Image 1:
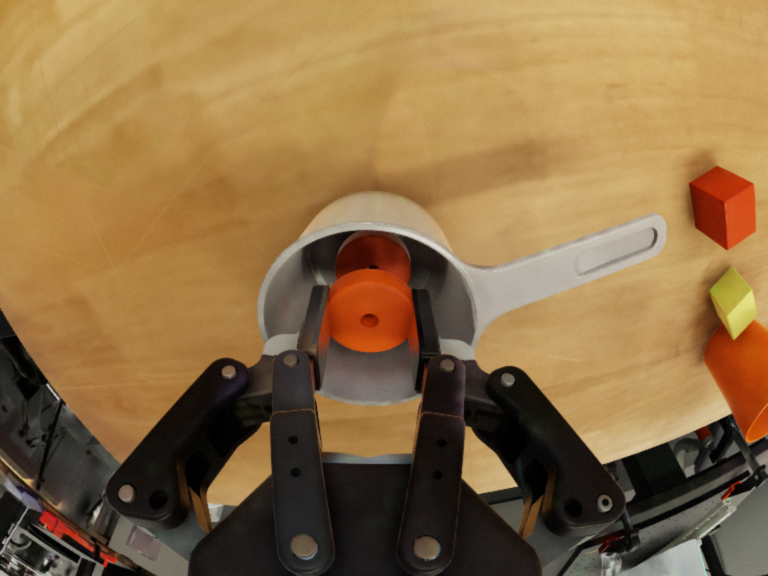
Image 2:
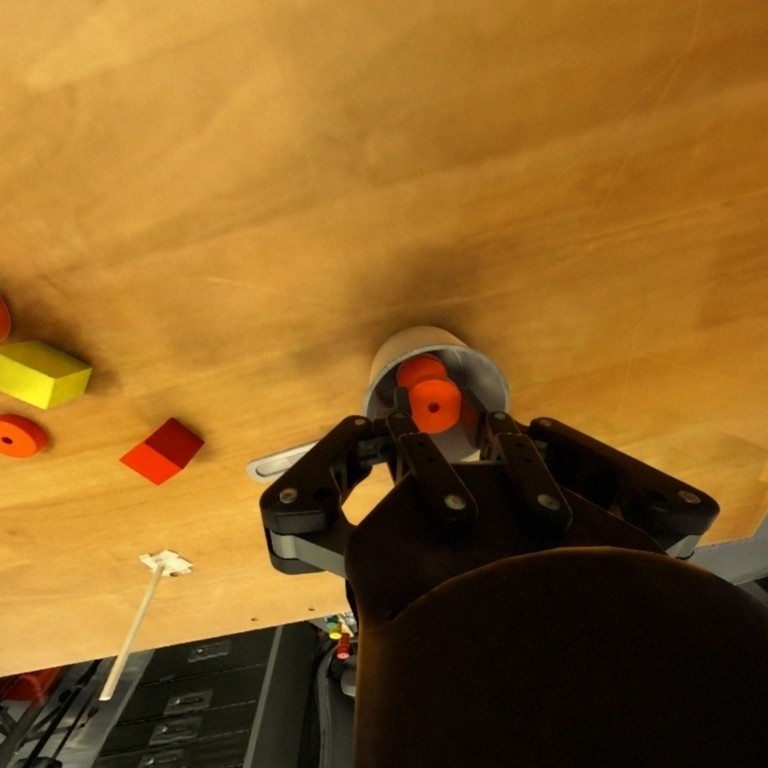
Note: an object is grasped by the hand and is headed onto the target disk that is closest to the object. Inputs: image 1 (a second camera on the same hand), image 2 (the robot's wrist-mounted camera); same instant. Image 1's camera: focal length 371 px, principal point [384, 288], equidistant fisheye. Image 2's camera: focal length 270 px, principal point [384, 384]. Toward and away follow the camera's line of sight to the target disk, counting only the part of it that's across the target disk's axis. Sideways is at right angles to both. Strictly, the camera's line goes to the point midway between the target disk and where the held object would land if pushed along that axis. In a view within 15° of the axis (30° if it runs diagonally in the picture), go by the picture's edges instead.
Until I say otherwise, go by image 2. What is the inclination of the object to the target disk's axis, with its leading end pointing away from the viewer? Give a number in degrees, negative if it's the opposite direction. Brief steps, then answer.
If it were straight, the object would be seen about 33° from end-on
It's seen about 28° from end-on
Its rear end leans 33 - 28 = 5° toward the viewer, so its leading end points away from the viewer
Answer: 5
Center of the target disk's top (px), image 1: [372, 271]
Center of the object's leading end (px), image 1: [370, 305]
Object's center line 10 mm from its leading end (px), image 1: [369, 321]
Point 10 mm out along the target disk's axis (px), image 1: [371, 281]
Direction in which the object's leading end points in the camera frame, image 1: [-0.01, -0.59, 0.81]
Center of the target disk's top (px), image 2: [422, 380]
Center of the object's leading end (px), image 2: [430, 400]
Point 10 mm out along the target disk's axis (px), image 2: [425, 387]
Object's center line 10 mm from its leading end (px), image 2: [433, 407]
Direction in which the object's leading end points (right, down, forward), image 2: [-0.02, -0.37, 0.93]
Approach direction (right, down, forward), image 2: [-0.05, -0.46, 0.89]
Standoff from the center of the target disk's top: 28.7 mm
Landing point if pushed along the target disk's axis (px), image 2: [422, 380]
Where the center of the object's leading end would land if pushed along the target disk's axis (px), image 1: [373, 271]
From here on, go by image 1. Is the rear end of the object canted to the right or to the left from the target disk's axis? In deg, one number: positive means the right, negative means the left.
2
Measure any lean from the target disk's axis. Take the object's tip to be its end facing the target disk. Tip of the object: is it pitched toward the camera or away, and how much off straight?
Toward, 5°
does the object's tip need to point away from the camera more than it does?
yes
